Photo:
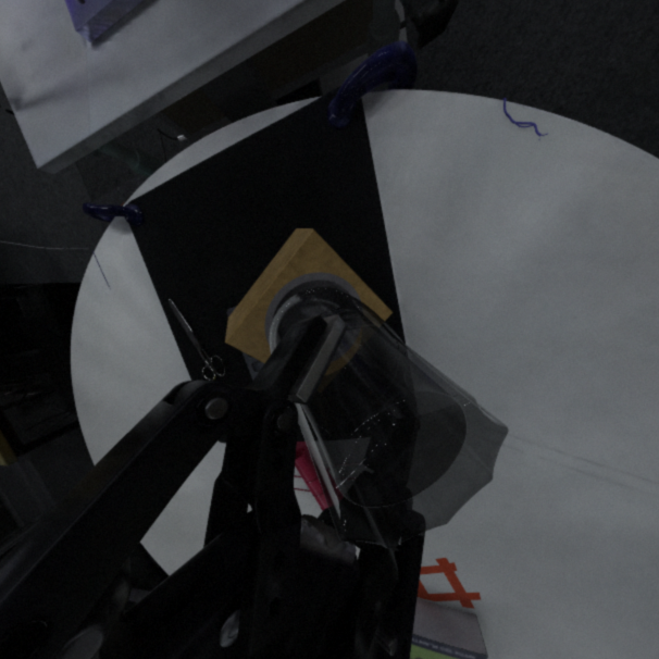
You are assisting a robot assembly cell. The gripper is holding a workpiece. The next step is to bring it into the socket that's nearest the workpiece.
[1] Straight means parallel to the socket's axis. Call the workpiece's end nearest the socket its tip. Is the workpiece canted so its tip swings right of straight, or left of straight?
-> Right

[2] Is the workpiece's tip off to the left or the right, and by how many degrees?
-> The right, 3°

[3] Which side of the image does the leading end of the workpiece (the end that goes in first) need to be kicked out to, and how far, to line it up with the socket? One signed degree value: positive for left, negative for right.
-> 3°

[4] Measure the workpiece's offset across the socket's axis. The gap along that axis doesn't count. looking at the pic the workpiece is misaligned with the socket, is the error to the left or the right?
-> to the left

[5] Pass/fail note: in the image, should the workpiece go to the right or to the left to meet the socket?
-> To the right

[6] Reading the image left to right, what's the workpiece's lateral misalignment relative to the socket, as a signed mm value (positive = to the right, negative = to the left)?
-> -6 mm

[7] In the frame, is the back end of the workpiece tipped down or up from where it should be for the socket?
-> up

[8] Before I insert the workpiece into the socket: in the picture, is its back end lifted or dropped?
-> Lifted
